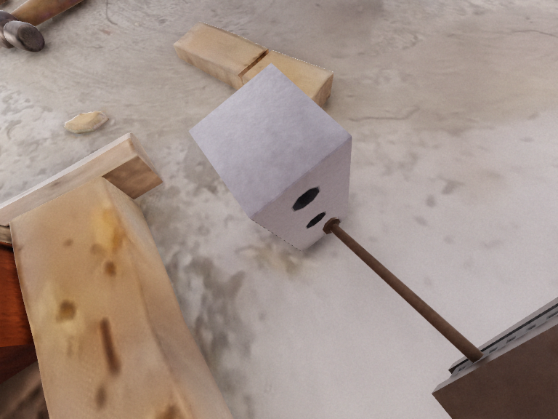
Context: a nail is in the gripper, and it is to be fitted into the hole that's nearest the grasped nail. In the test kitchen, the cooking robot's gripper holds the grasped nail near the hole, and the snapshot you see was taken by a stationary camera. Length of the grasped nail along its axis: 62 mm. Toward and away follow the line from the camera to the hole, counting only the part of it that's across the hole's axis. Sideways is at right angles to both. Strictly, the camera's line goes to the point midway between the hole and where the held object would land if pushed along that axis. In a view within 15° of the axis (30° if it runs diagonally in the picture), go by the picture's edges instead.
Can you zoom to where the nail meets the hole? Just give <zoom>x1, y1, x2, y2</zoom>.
<zoom>260, 160, 420, 320</zoom>
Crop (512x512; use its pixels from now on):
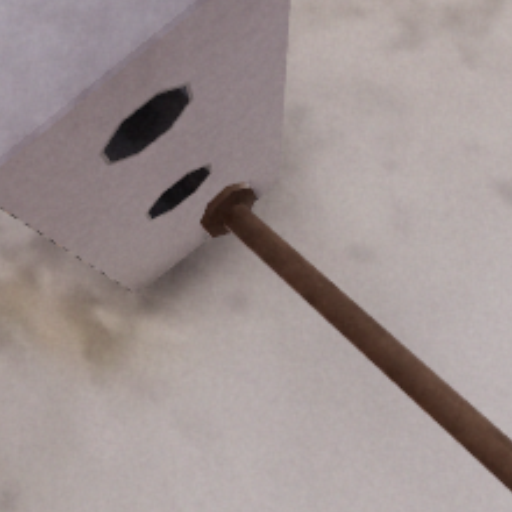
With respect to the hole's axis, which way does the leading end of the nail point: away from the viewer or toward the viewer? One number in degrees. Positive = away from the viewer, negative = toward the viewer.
+17
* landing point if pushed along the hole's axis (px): (152, 121)
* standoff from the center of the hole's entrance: 12.1 mm
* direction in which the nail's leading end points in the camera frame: [-0.53, -0.56, 0.63]
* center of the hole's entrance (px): (147, 125)
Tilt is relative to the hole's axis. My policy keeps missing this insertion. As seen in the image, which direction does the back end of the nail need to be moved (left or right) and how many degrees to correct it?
Left, 6 degrees
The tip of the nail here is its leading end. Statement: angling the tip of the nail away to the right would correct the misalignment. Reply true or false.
true
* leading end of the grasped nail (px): (225, 207)
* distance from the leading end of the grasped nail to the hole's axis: 0.6 mm
